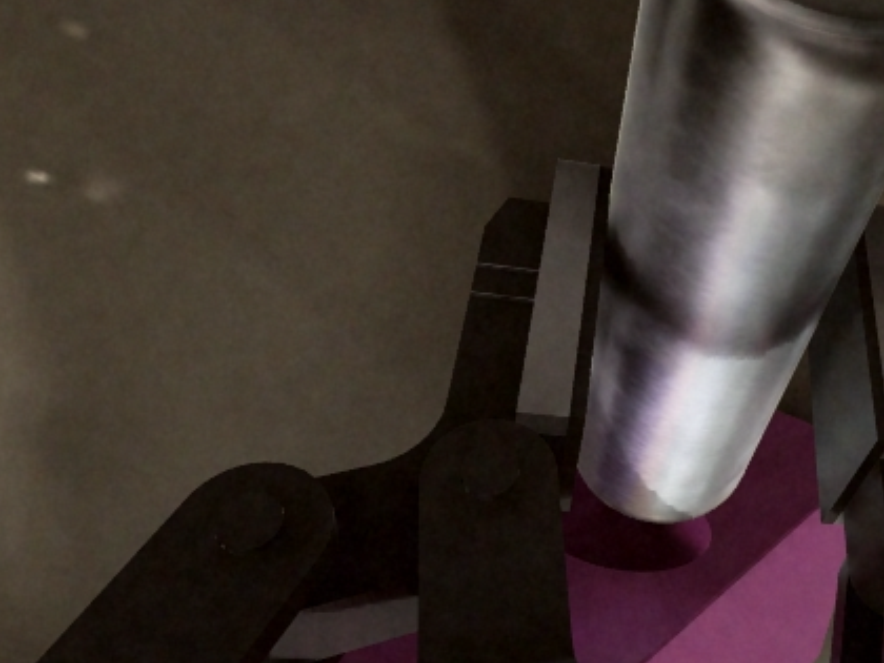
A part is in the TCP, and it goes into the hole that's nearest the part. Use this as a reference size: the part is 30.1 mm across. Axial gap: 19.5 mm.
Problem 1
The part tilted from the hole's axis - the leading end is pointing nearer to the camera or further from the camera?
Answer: Further

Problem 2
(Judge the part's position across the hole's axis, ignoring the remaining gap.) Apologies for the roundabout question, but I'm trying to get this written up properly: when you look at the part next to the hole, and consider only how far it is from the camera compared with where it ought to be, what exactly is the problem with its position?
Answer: It's too close to the camera

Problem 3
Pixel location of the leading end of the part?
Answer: [661, 441]

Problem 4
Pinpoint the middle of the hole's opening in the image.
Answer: [623, 519]

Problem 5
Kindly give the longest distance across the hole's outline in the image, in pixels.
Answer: 181

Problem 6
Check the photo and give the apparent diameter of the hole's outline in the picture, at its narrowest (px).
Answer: 92

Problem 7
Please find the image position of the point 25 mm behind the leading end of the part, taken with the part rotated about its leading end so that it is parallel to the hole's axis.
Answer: [693, 305]

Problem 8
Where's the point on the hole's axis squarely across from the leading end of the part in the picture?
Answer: [645, 423]

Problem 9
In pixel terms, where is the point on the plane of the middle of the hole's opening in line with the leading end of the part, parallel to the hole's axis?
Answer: [637, 541]
